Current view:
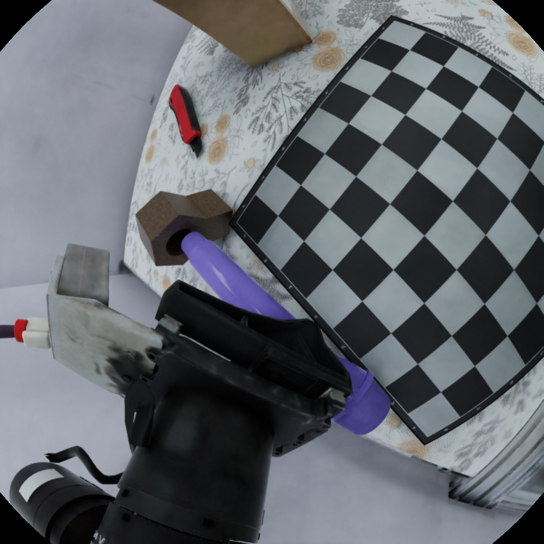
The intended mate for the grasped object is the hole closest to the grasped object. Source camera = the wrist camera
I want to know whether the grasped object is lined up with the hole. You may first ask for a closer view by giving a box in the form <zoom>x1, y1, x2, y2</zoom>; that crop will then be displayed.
<zoom>120, 170, 290, 340</zoom>
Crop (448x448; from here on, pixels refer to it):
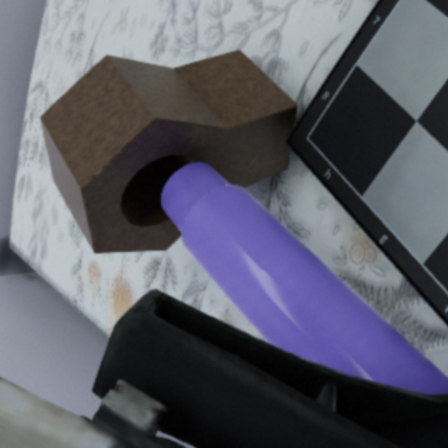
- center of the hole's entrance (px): (160, 191)
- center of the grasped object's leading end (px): (186, 187)
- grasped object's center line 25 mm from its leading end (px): (222, 226)
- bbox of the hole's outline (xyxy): [120, 155, 199, 226]
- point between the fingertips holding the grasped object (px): (445, 430)
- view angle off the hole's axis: 50 degrees
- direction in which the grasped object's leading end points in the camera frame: [-0.70, -0.63, 0.35]
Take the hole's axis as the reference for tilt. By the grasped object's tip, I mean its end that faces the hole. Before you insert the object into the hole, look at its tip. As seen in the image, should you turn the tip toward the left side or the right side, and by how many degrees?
The right side, 4 degrees
